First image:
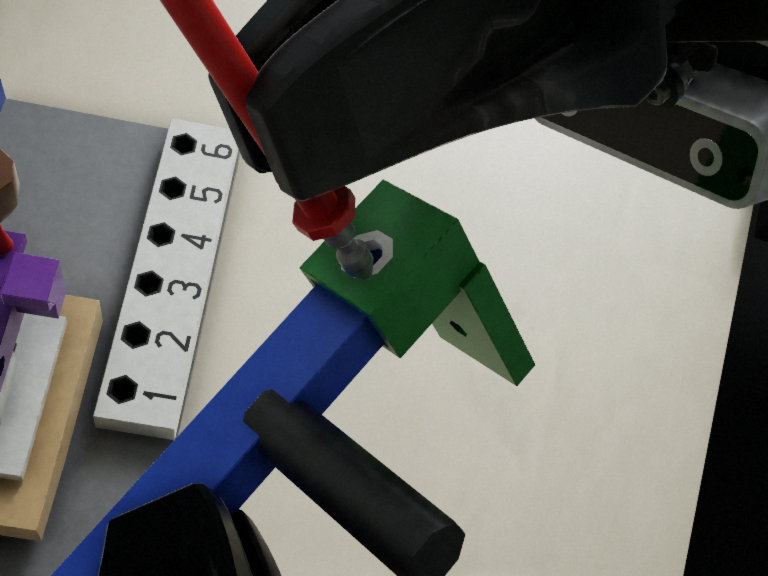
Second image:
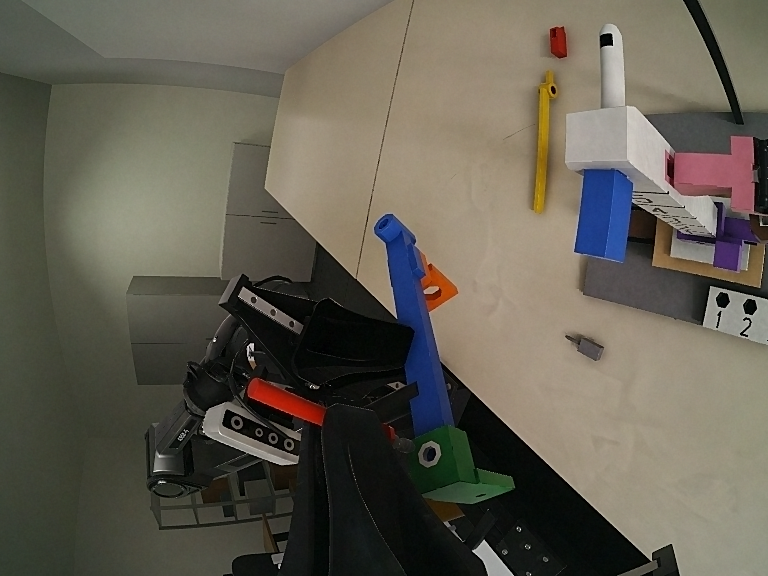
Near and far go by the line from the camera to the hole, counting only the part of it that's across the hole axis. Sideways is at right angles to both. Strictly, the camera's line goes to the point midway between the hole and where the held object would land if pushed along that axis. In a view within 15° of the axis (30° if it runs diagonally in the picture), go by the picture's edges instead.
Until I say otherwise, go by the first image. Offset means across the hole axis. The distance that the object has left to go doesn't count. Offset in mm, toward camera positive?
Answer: 7 mm
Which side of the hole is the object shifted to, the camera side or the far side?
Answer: The camera side, 7 mm.
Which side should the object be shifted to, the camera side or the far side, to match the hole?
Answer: The far side, 7 mm.
